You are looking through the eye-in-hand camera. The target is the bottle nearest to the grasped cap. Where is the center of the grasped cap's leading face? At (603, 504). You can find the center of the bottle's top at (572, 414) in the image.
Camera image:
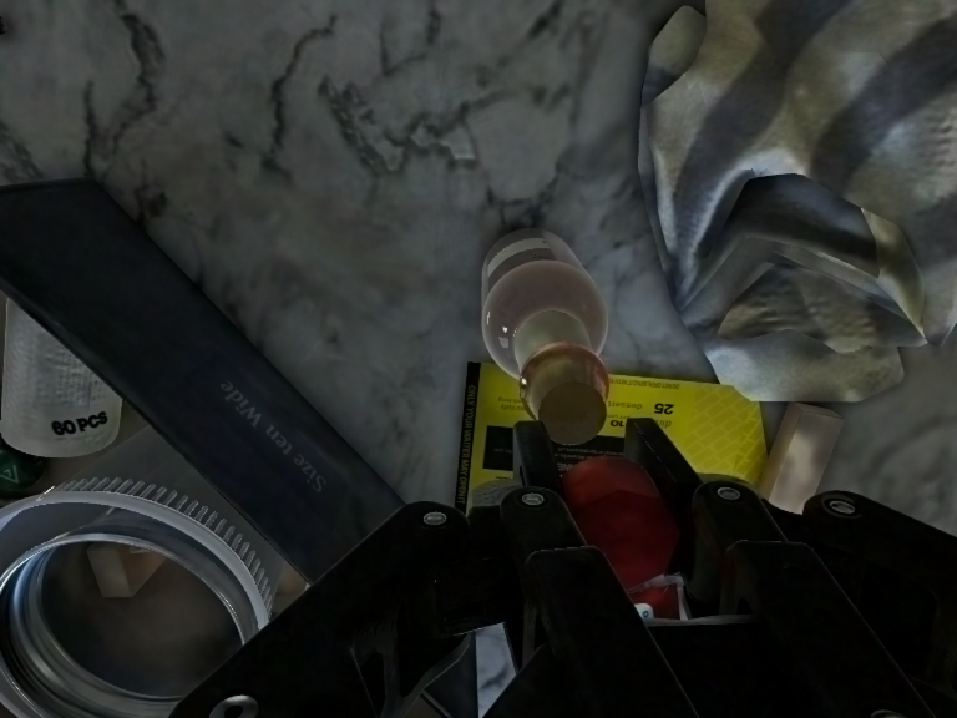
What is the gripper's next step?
Swing the grasped cap's rear end 4° left, pivoting on its leading end. Move the grasped cap 7 mm towards the camera. Then push it straight on.
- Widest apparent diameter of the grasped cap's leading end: 108 px
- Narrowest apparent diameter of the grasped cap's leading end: 93 px
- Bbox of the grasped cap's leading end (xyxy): [550, 455, 656, 550]
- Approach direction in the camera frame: [0.01, -0.33, 0.94]
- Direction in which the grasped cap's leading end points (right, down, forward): [-0.05, -0.32, 0.95]
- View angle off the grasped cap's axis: 33°
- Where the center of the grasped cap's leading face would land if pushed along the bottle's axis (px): (582, 435)
